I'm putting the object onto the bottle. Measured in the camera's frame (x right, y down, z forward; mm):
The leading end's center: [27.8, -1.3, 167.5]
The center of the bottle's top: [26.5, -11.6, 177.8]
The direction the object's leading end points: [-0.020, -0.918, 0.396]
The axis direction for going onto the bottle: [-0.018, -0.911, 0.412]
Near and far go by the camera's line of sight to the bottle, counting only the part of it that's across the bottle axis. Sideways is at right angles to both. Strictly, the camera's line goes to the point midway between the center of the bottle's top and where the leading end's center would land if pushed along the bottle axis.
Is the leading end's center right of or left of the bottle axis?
Right
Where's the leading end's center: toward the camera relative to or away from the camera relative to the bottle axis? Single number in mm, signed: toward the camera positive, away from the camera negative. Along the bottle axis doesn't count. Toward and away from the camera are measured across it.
4.9
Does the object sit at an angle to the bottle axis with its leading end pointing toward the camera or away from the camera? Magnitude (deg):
Toward, 1 deg
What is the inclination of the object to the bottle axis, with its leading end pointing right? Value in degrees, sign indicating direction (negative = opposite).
0
